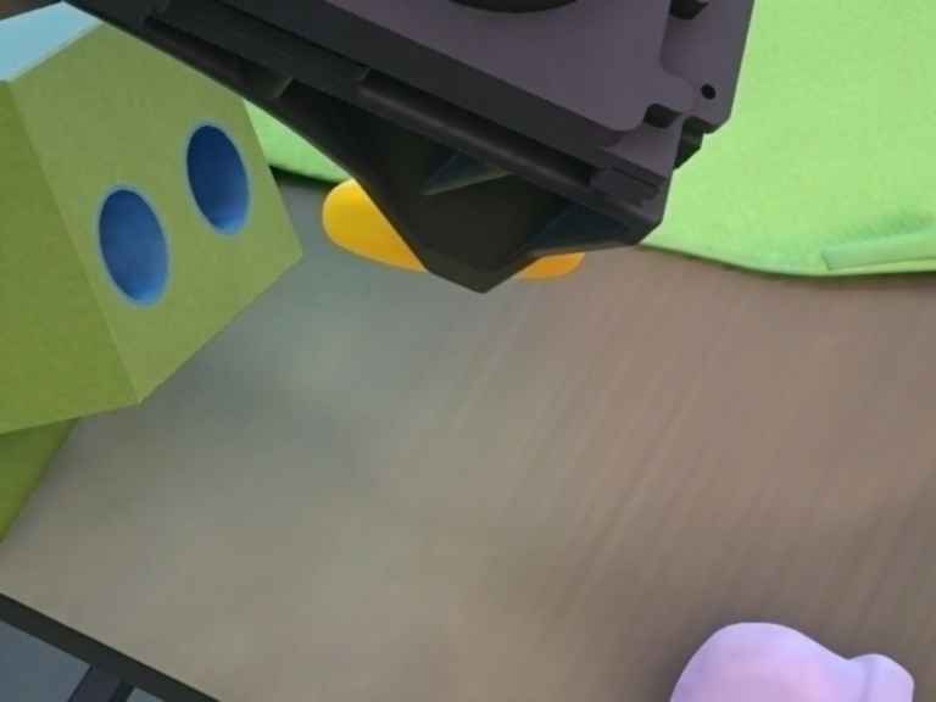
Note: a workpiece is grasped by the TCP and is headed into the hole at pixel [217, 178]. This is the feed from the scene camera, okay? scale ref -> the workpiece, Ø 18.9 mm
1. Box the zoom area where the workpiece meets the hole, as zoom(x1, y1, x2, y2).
zoom(110, 0, 490, 380)
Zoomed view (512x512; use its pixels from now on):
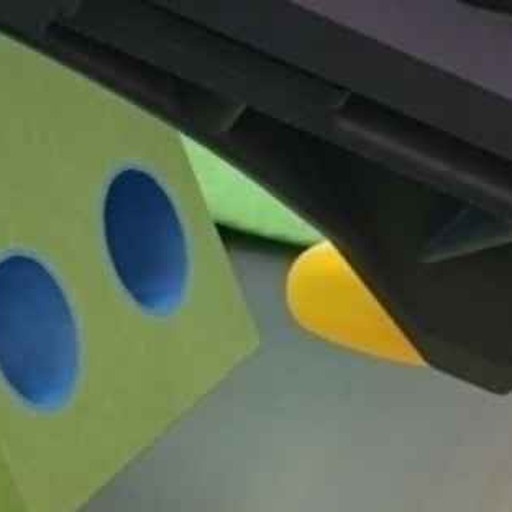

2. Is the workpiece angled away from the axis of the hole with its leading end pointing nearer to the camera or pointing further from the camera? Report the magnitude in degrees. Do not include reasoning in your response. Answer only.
5° nearer

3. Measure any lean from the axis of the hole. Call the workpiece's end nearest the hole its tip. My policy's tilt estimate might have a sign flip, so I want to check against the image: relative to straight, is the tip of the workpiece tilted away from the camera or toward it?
The tip is tilted toward the camera.

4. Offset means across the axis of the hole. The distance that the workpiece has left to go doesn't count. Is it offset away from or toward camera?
Away

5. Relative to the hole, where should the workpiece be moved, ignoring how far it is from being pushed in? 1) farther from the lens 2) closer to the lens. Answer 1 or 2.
2

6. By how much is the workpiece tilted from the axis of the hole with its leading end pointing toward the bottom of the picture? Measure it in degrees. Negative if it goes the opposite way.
-16

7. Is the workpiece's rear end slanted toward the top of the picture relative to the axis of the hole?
no

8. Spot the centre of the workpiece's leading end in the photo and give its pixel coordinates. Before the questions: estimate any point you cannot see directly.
(291, 286)

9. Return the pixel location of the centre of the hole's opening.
(145, 239)

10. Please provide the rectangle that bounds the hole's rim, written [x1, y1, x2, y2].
[104, 169, 186, 310]

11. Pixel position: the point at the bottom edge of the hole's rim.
(163, 310)

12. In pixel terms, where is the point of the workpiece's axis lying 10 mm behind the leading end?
(359, 291)

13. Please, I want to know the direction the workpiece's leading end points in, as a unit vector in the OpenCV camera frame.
[-0.93, -0.08, 0.35]

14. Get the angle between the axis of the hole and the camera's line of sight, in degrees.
58

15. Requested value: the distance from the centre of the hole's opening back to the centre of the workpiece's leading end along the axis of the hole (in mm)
17.3

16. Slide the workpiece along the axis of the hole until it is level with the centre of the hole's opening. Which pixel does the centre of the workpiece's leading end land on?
(185, 312)
